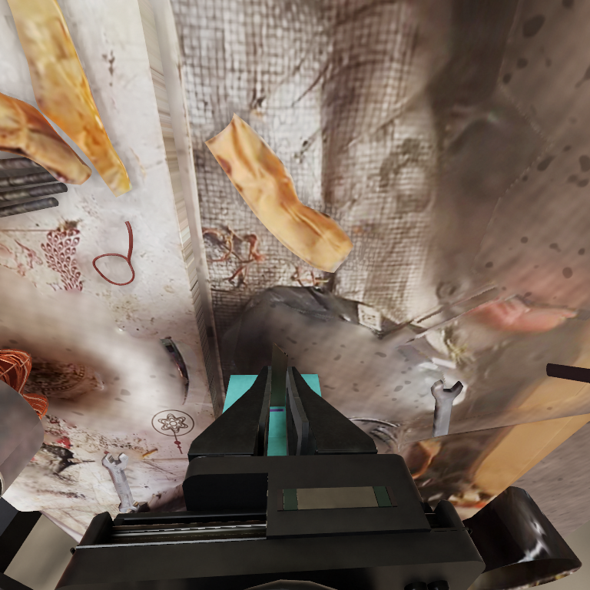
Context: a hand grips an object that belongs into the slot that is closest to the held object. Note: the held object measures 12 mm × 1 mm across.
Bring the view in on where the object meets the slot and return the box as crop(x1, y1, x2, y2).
crop(220, 350, 320, 450)
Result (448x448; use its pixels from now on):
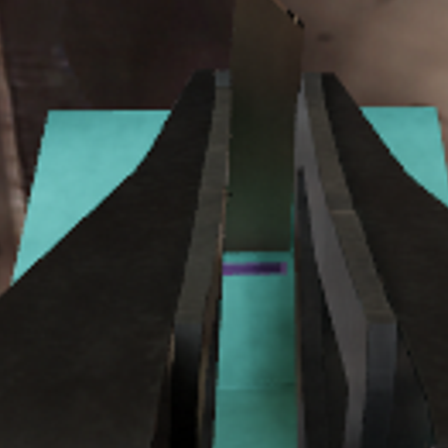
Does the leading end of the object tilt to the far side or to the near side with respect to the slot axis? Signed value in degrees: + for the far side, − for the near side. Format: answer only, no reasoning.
5
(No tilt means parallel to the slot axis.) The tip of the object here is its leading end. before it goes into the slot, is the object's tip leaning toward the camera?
no
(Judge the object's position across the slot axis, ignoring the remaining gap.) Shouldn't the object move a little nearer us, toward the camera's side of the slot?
Yes
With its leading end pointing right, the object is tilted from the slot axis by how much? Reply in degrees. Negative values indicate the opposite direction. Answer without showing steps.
-1
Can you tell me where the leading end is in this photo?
(252, 249)
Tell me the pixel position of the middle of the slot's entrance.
(241, 269)
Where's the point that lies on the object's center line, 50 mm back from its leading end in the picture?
(261, 42)
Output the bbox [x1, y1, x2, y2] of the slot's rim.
[200, 263, 281, 275]
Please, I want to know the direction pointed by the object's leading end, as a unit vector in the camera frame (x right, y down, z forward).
[-0.07, 0.82, 0.57]
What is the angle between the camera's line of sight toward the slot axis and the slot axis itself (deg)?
35°
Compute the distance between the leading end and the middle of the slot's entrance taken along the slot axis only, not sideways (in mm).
1.2 mm
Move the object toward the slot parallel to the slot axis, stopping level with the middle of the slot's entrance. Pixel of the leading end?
(252, 254)
